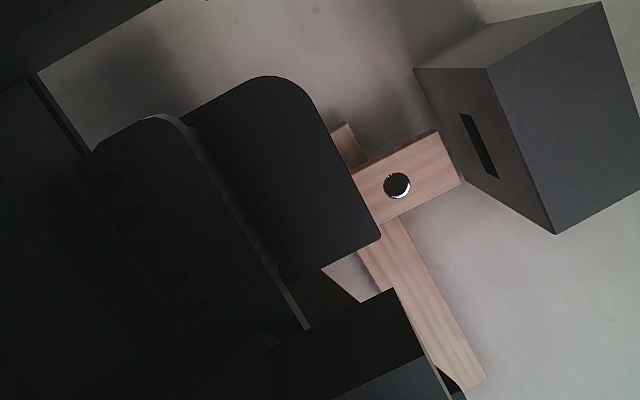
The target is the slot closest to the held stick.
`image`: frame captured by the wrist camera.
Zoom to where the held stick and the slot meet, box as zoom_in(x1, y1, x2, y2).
zoom_in(340, 80, 540, 280)
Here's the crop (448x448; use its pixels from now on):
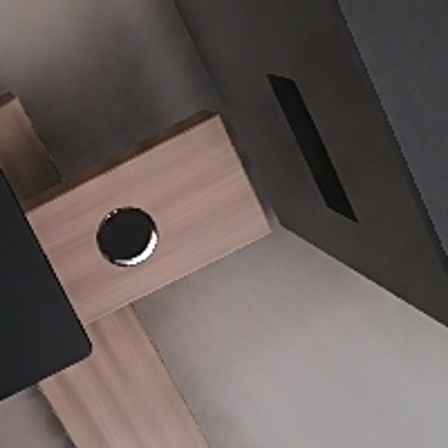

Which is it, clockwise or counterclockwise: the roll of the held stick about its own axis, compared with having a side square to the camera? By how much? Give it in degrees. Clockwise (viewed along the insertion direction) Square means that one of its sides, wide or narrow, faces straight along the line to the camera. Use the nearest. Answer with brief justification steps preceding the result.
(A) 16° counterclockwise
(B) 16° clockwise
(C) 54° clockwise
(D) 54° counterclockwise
Across its leading end, its midline runs from (212, 109) to (266, 226)
Square to the camera, that would run from (208, 110) to (270, 228)
So it's rolled about 16° clockwise
=> B

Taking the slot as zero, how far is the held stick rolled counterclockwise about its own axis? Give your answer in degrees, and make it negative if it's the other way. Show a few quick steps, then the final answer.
Across its leading end, its midline runs from (212, 109) to (266, 226)
Matched to the slot, that would run from (213, 110) to (264, 225)
So it's rolled about 4° counterclockwise
=> 4

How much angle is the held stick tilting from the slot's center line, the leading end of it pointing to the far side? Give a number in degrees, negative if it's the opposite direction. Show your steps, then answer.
If it were straight, the held stick would be seen about 78° from end-on
It's seen about 79° from end-on
Its back end leans 79 - 78 = 1° to the far side, so its leading end points to the near side
=> -1

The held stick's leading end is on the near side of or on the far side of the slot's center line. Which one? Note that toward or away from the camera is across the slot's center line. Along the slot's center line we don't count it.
far side

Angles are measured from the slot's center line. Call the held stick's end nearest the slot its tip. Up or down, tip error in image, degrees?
Down 3°

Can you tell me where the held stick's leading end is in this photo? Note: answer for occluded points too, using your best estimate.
(239, 169)

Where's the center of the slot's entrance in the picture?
(312, 147)

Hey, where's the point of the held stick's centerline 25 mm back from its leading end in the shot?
(68, 256)

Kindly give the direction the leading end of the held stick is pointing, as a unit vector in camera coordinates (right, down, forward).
[0.89, -0.45, -0.10]

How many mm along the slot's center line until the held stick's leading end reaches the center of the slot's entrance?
5.6 mm

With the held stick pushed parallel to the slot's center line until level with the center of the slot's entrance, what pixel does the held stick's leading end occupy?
(278, 147)
